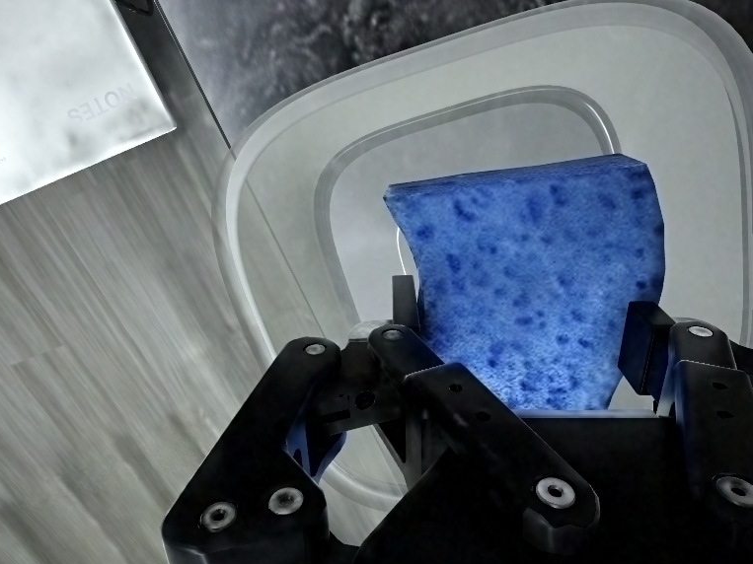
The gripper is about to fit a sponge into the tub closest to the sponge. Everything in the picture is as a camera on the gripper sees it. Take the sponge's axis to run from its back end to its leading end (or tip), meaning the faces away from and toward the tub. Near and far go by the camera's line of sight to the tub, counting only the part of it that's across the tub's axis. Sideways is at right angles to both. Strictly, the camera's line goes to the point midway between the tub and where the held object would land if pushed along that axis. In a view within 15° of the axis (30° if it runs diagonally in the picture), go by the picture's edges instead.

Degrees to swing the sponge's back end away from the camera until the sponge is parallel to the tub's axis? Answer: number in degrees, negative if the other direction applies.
-1
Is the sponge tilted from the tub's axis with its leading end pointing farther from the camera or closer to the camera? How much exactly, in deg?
Closer, 1°
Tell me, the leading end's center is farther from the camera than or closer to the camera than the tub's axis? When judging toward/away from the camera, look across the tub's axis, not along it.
Farther
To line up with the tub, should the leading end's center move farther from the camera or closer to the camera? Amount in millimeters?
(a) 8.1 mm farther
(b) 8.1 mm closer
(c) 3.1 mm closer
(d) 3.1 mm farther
b
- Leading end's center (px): [504, 334]
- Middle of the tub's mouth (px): [495, 309]
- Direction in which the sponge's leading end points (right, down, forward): [0.06, -0.40, 0.91]
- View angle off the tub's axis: 28°
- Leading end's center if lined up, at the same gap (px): [497, 315]
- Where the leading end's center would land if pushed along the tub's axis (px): [502, 329]
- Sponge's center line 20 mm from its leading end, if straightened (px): [516, 366]
